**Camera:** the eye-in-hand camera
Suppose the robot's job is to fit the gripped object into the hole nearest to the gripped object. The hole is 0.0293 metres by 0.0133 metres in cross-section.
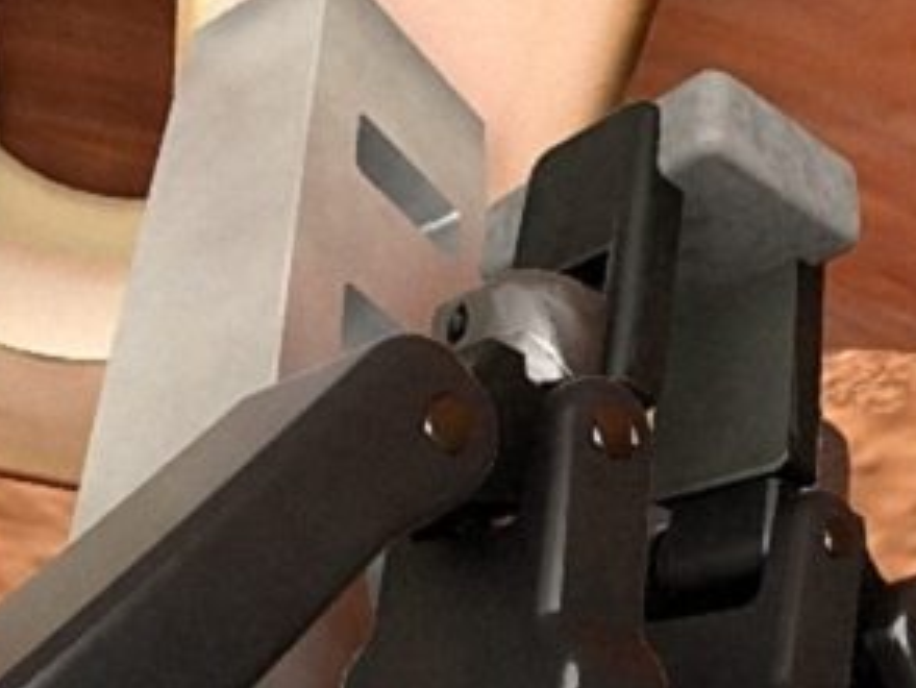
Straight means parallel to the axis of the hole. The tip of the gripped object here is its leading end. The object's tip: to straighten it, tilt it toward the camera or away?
Toward, by 20°.

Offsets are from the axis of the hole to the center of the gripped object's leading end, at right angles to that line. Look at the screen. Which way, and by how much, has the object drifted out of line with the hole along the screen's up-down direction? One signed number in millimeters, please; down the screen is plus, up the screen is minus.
-2.6 mm
